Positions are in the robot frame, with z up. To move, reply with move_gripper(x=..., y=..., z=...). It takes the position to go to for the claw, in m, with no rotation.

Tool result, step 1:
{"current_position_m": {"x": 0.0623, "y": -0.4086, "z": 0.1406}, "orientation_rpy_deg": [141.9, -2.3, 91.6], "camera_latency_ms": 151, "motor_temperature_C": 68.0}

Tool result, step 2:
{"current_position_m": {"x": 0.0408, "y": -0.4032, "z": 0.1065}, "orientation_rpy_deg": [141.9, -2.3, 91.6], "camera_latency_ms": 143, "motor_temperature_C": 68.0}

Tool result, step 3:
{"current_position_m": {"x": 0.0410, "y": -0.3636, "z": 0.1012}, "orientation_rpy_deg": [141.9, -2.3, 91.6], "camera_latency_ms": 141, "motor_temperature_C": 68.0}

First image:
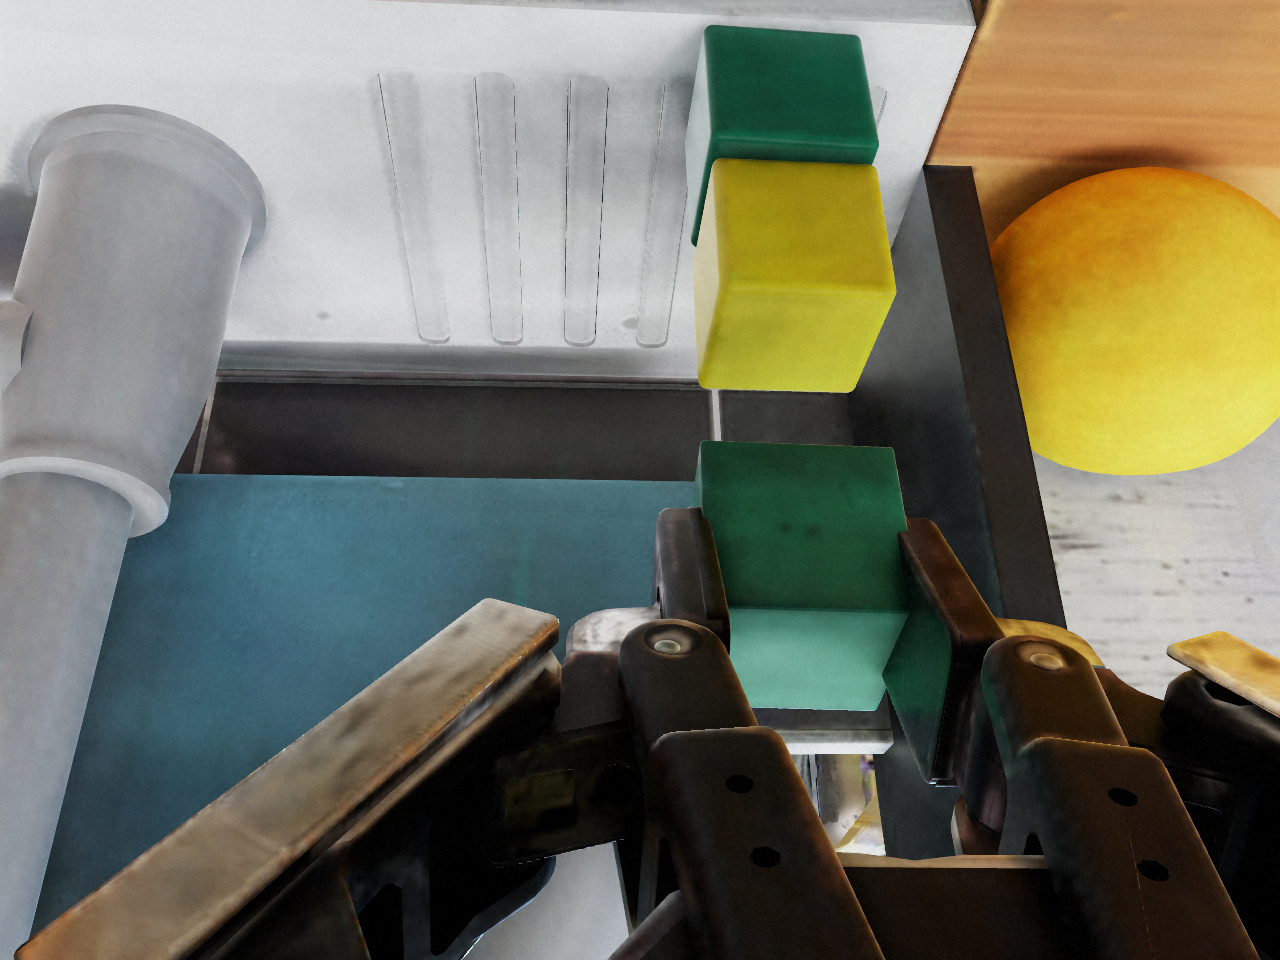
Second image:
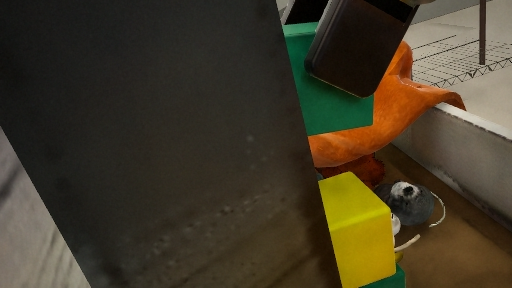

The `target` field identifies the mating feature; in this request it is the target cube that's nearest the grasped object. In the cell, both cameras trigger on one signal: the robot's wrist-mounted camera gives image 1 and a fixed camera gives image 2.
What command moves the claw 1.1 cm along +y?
move_gripper(x=0.0410, y=-0.3526, z=0.1012)
